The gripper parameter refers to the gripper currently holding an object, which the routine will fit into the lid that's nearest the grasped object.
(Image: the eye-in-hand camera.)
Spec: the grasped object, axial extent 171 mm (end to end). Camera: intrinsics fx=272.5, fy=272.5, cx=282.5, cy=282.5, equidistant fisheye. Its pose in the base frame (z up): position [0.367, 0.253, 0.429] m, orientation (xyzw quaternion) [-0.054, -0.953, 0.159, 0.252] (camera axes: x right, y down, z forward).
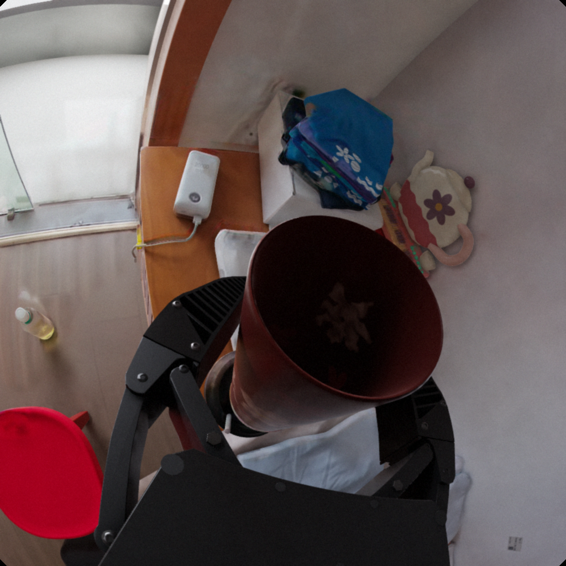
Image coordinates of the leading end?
[265, 397]

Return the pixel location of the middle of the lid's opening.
[253, 393]

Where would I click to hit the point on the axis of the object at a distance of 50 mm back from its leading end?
[279, 382]

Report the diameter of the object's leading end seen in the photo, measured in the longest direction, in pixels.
71 px

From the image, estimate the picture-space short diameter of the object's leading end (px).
66 px

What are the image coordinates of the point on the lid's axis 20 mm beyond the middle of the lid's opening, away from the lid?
[262, 394]

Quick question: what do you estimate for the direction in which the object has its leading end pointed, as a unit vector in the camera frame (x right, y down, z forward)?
[-0.26, 0.59, 0.77]

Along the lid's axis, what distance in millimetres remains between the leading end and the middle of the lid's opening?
Hard to tell from this far: roughly 0 to 28 mm. A closer look would help.

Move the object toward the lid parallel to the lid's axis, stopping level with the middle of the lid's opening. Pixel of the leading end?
[256, 396]

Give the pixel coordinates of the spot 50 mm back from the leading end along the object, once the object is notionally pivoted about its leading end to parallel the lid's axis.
[292, 399]

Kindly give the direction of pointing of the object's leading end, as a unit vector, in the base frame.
[-0.14, 0.30, -0.95]

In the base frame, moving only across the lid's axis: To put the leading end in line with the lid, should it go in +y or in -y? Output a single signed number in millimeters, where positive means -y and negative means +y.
3.6

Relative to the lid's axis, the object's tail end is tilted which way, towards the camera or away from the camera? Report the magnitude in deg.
towards, 13°

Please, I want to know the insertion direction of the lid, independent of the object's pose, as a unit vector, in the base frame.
[0.00, 0.00, -1.00]

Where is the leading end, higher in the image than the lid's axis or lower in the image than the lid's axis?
lower

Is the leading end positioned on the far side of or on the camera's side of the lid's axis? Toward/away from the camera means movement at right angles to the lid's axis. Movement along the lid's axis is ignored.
far side

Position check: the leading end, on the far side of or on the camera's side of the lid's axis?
far side

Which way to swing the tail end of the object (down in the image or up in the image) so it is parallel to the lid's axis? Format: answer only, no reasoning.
down

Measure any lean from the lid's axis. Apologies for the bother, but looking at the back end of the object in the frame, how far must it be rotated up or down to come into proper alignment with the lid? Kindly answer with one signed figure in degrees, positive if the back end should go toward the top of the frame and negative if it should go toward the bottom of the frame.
-14°
